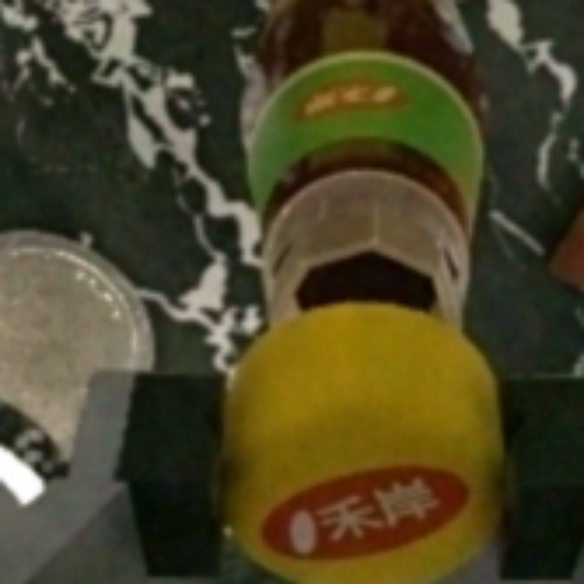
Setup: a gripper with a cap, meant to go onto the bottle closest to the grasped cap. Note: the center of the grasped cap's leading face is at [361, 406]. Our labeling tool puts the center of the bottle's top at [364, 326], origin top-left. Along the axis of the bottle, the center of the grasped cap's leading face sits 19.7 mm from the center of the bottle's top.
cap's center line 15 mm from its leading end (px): [362, 501]
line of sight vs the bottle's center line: 28°
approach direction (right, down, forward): [0.04, -0.33, 0.94]
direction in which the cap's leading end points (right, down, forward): [0.03, -0.50, 0.86]
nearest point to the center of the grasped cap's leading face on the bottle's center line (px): [364, 406]
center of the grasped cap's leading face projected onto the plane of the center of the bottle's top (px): [362, 326]
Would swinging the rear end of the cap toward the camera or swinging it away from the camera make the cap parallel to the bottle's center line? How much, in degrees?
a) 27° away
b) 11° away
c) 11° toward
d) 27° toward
c
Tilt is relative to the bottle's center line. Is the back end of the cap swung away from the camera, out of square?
Yes
